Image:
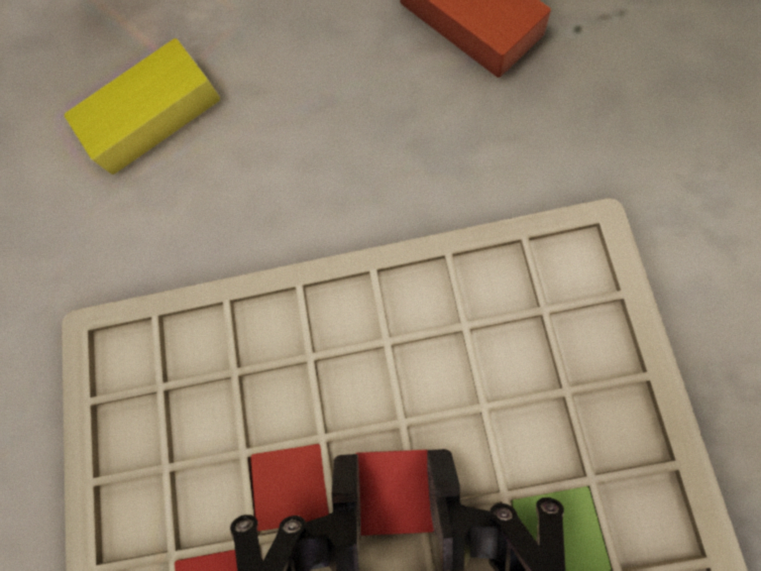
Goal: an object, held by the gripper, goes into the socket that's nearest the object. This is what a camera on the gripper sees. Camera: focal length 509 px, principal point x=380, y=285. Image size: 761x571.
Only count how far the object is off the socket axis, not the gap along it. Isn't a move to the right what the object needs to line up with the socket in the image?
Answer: No
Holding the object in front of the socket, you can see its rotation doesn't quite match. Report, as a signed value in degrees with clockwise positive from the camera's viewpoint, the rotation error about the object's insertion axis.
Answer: +8 degrees
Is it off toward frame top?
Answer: No
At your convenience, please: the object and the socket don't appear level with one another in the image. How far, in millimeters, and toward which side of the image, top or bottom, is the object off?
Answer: Toward the bottom, 5 mm
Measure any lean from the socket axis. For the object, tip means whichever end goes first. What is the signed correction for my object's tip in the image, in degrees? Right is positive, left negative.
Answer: 7°
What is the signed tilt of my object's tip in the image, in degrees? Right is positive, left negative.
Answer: -7°
